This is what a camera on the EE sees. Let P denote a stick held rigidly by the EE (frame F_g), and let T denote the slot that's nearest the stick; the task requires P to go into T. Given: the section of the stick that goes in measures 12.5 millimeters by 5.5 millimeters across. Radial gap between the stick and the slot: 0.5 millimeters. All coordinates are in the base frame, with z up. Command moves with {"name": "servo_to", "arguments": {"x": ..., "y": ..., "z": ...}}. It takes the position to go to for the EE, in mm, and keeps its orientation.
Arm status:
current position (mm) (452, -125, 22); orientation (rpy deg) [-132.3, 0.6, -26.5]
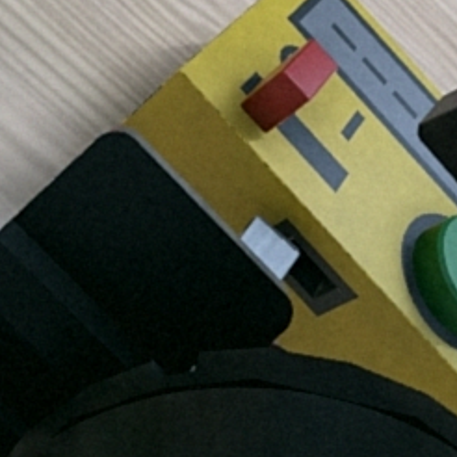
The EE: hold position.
{"name": "servo_to", "arguments": {"x": 452, "y": -125, "z": 22}}
